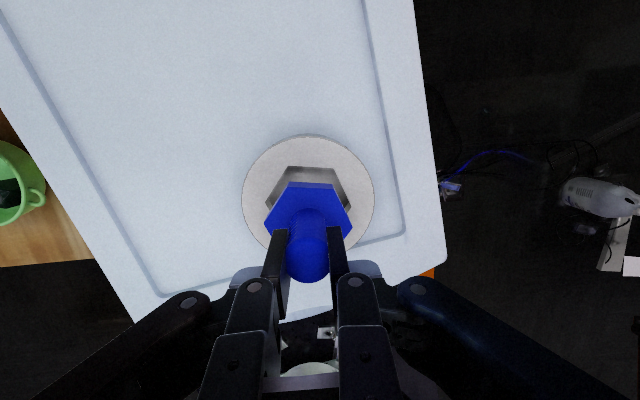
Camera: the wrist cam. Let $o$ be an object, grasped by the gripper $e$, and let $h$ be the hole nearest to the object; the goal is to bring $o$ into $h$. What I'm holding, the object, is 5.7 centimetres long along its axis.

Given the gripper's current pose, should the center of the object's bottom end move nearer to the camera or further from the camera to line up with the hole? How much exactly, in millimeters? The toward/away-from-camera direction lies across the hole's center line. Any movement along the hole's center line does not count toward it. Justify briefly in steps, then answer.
Leading end at [308, 217], hole at [308, 204]
Gap along the axis ≈ 11.3 mm
Pushed straight in, it lands at [308, 211]
Its miss has a component of 6.4 px further from the camera
Scale that way ≈ 1.4 px/mm
Offset = 6.4 / 1.4 = 4.6 mm
Answer: nearer, 4.6 mm
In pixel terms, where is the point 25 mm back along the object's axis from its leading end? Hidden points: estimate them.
[308, 234]
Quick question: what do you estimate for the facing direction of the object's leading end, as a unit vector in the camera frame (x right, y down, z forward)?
[-0.04, -0.30, 0.95]
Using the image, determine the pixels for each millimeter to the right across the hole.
1.5
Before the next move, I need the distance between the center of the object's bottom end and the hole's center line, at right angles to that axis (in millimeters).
4.5 mm
